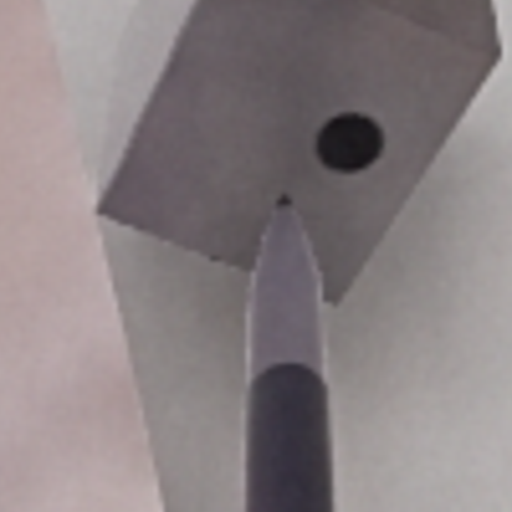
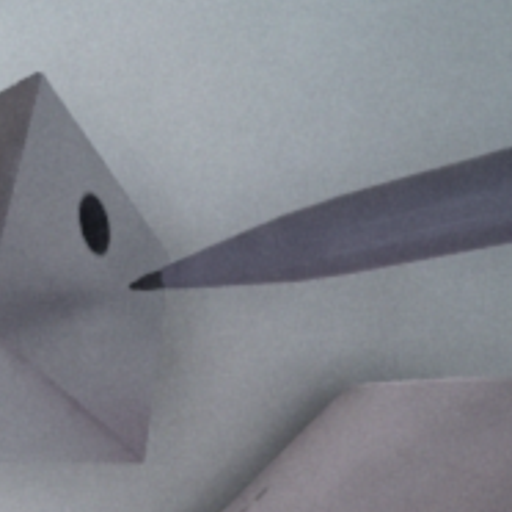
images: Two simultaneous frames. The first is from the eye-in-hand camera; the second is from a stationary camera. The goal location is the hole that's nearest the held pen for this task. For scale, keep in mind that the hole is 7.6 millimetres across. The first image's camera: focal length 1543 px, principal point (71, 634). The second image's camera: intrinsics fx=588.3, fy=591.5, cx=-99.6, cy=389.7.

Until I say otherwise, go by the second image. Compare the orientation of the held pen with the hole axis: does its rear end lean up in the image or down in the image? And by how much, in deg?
1° up

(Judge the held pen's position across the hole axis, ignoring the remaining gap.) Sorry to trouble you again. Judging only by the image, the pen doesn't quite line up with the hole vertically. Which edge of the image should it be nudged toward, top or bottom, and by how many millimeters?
Top, 8.9 mm

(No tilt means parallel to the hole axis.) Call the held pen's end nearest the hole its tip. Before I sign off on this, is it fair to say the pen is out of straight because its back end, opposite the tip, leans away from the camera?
No

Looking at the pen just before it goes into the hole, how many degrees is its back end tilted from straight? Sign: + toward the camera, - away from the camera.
+5°

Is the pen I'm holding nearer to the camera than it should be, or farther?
It's farther than it should be.

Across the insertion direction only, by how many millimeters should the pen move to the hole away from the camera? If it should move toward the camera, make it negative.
-4.0 mm
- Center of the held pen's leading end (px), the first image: (284, 196)
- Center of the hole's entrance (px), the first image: (349, 143)
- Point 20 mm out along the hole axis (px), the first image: (354, 244)
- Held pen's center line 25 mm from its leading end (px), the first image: (285, 308)
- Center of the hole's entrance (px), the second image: (95, 224)
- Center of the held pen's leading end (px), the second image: (130, 286)
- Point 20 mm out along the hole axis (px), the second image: (274, 169)
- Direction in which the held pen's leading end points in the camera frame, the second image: [-0.62, 0.08, 0.78]
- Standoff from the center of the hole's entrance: 1.2 mm
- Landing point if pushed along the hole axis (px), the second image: (121, 288)
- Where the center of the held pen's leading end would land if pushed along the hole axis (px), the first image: (284, 190)

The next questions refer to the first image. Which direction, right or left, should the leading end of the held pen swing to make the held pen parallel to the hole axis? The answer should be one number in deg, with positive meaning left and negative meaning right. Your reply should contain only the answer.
0

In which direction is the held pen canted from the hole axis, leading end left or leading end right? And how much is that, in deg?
0°
